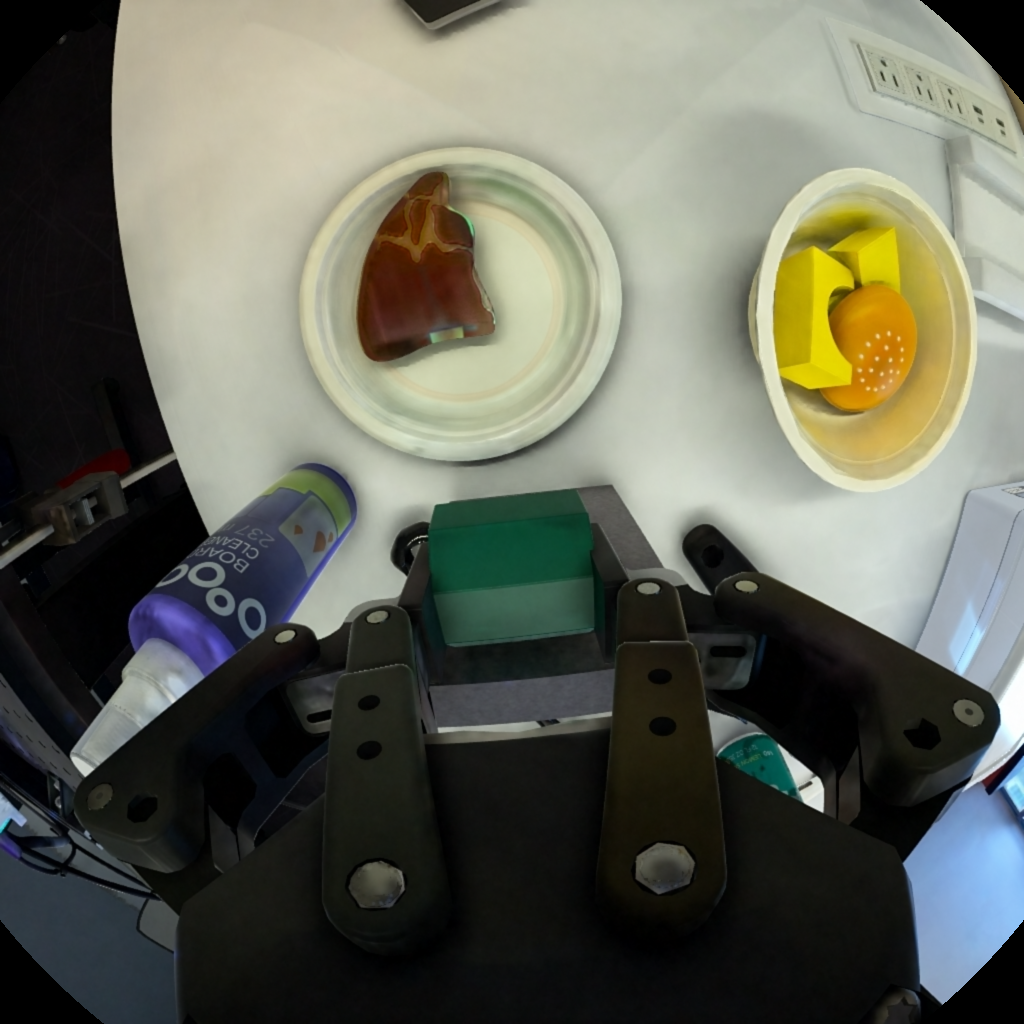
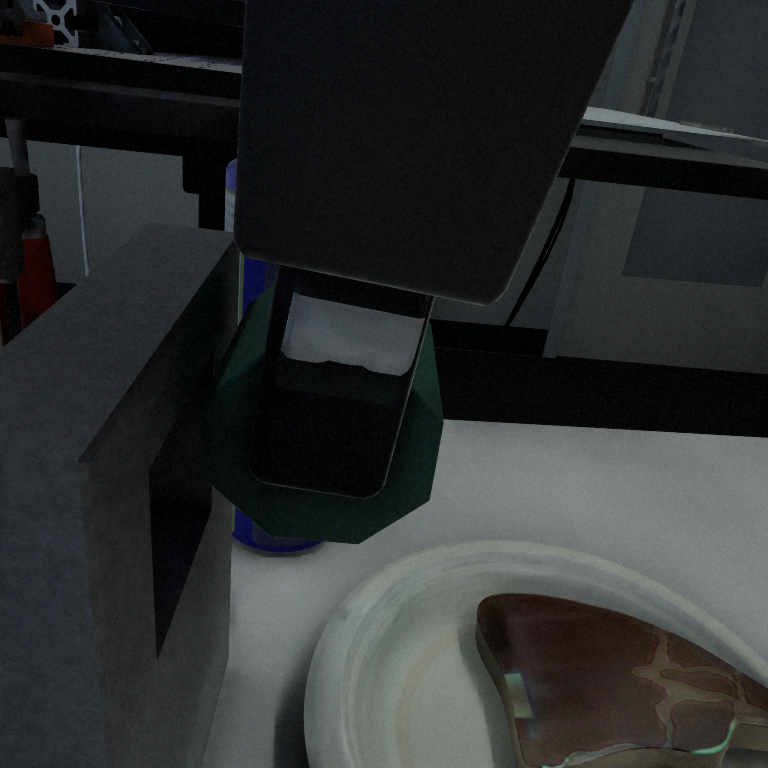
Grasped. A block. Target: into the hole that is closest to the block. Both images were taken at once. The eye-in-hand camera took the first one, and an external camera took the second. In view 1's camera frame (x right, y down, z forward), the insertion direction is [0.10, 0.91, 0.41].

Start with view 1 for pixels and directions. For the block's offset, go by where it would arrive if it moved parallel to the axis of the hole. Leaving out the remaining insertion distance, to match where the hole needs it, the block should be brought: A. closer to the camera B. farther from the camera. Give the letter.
B
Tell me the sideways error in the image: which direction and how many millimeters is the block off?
Left, 13.1 mm
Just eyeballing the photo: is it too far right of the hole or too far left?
It's too far left.
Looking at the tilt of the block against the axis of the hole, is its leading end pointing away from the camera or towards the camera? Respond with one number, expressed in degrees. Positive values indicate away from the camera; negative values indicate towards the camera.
1
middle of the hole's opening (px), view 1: x=559, y=599
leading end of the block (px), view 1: x=520, y=623
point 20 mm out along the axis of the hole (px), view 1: x=556, y=547
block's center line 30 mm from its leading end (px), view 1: x=509, y=536
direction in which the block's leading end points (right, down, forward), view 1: [0.10, 0.90, 0.42]
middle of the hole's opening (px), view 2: x=186, y=494
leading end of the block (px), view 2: x=228, y=382
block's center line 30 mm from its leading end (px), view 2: x=387, y=398
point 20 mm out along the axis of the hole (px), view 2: x=297, y=505
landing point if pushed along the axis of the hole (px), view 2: x=204, y=380
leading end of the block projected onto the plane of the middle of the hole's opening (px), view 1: x=521, y=634
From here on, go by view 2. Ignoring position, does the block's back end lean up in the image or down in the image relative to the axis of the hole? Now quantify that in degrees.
up, 1°
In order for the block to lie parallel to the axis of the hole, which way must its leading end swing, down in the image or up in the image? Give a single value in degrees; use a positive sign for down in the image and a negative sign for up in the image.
-1
